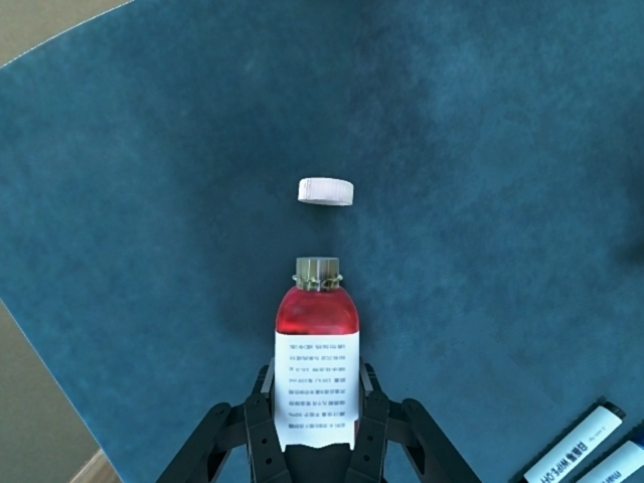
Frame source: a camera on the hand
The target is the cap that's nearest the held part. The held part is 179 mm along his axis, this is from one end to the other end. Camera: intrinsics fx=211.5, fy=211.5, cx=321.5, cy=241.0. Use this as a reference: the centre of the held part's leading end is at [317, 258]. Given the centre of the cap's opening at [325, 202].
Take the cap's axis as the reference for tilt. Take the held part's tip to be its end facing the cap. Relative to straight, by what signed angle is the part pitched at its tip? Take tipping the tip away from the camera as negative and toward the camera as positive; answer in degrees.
-7°
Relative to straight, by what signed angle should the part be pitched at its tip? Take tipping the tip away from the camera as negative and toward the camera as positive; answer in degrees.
+7°
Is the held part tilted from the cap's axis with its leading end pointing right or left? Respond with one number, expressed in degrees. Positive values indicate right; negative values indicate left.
-4
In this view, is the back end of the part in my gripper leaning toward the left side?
No
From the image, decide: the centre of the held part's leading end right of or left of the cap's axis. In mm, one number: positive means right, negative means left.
-2.4
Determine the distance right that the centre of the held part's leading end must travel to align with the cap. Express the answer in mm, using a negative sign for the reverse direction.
2.4
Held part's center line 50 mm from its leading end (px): [317, 322]
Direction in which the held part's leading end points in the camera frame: [0.01, -1.00, 0.02]
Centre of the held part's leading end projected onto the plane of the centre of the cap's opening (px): [322, 202]
